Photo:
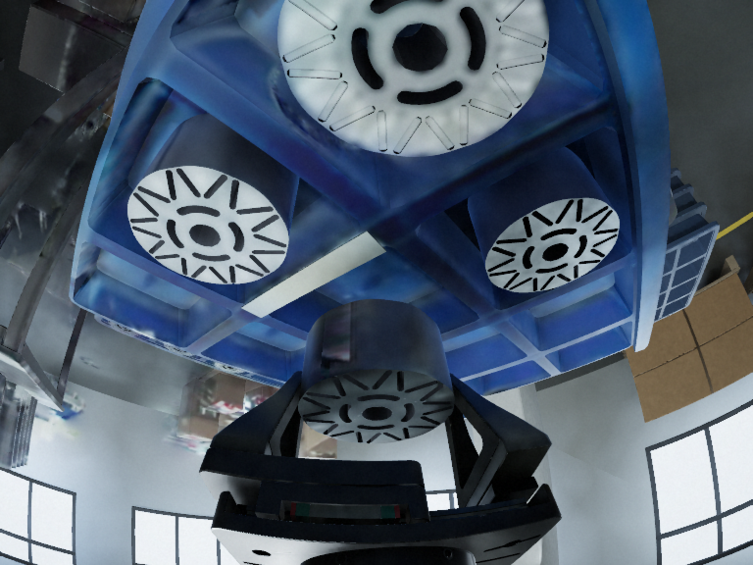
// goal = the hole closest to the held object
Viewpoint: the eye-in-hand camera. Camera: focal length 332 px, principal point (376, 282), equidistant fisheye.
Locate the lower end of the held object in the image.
(374, 348)
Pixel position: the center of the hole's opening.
(378, 317)
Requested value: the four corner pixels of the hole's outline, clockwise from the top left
(265, 314), (389, 243), (483, 318), (373, 358)
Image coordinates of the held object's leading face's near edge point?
(370, 298)
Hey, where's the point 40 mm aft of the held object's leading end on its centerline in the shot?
(377, 412)
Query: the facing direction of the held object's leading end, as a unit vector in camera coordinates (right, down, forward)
[-0.04, -0.63, 0.77]
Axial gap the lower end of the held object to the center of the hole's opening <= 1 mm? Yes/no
no
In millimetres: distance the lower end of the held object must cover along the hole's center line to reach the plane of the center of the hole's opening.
29.5 mm
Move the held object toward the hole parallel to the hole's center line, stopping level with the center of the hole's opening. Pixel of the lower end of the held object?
(372, 302)
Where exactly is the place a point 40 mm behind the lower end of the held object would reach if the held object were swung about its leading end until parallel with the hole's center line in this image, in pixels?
(377, 420)
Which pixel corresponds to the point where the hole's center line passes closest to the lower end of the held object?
(381, 360)
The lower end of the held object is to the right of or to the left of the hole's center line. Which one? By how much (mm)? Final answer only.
left, 3.8 mm
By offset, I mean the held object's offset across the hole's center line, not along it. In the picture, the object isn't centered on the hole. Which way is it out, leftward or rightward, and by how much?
Leftward, 3.8 mm
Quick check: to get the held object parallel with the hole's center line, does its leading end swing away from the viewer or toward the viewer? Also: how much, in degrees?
toward, 17.0°
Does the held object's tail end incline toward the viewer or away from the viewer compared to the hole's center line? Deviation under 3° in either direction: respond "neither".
toward
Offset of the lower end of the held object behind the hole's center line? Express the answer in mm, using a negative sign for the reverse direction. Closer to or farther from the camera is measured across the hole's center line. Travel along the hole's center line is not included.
-19.6
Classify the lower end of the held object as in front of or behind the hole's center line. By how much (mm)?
in front, 19.6 mm
